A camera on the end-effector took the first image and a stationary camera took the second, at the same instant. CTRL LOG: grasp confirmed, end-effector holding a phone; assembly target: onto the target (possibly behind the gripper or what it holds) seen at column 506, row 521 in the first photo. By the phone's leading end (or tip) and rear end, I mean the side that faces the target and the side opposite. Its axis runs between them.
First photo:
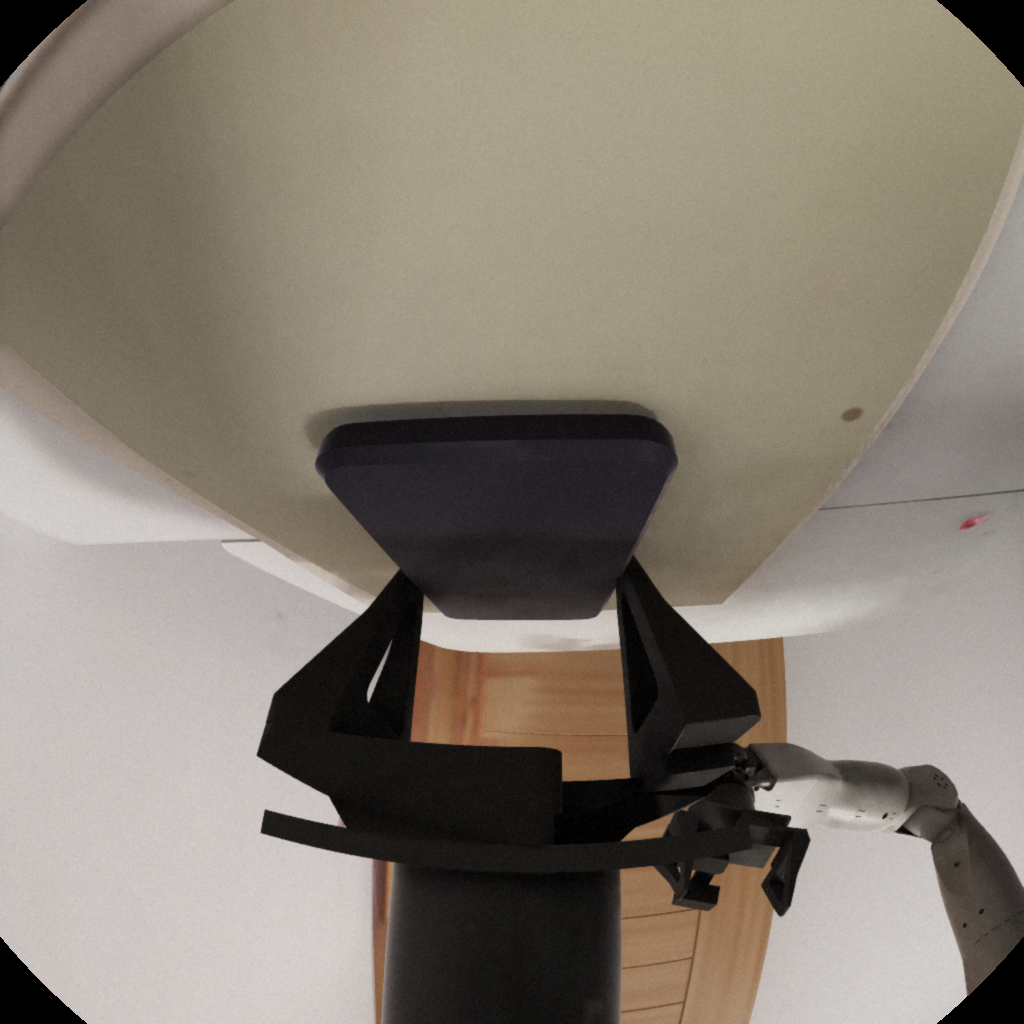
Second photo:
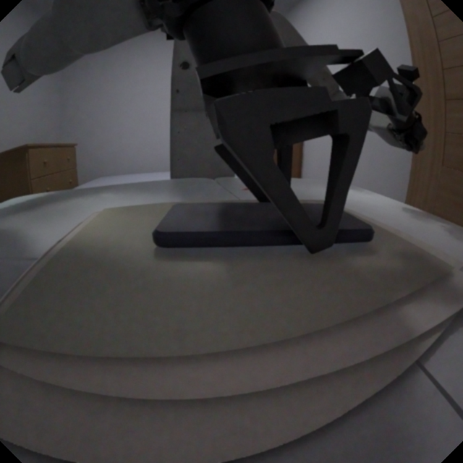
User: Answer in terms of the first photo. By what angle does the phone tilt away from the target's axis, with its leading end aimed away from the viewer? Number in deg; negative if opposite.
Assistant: 1

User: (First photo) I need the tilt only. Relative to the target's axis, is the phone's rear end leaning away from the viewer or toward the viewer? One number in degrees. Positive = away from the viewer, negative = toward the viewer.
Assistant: -1

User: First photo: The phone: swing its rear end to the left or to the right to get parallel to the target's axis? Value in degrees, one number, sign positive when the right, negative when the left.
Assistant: -1

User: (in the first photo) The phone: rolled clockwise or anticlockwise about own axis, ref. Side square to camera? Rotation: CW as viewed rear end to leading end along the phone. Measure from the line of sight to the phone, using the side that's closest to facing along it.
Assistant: Anticlockwise

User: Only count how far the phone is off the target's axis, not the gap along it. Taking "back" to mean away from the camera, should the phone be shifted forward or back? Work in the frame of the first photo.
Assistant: forward

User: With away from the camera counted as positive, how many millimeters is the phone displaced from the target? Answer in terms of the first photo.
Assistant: 12.7 mm

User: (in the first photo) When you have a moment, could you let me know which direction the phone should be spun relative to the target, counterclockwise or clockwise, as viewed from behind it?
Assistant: Counterclockwise

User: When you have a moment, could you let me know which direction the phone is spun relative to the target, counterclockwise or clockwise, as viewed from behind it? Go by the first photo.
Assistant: Clockwise

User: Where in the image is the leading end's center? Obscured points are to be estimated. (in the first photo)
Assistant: (511, 547)

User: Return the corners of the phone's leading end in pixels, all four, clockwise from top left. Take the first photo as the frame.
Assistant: (310, 421), (680, 410), (598, 599), (446, 600)

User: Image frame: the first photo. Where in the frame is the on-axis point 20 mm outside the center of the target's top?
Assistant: (503, 589)

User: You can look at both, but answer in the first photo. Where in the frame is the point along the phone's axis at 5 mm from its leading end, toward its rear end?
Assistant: (511, 563)

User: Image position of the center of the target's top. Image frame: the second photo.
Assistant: (247, 231)

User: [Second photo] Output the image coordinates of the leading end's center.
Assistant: (266, 226)

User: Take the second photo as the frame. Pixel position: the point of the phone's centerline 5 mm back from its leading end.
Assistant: (266, 219)

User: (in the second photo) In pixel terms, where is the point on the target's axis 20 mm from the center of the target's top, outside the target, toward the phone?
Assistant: (248, 202)

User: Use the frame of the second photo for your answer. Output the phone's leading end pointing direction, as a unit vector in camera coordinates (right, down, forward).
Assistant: [-0.01, 0.94, 0.35]

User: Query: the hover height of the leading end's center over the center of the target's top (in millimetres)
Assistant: 3.3 mm

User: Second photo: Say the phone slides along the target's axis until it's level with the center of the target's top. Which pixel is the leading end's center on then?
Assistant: (265, 231)

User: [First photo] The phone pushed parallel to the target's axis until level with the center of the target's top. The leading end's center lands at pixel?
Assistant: (512, 537)

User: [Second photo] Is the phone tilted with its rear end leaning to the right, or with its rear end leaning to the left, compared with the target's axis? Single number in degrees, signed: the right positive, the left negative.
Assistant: -1

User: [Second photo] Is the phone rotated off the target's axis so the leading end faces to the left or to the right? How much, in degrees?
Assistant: Right, 1°
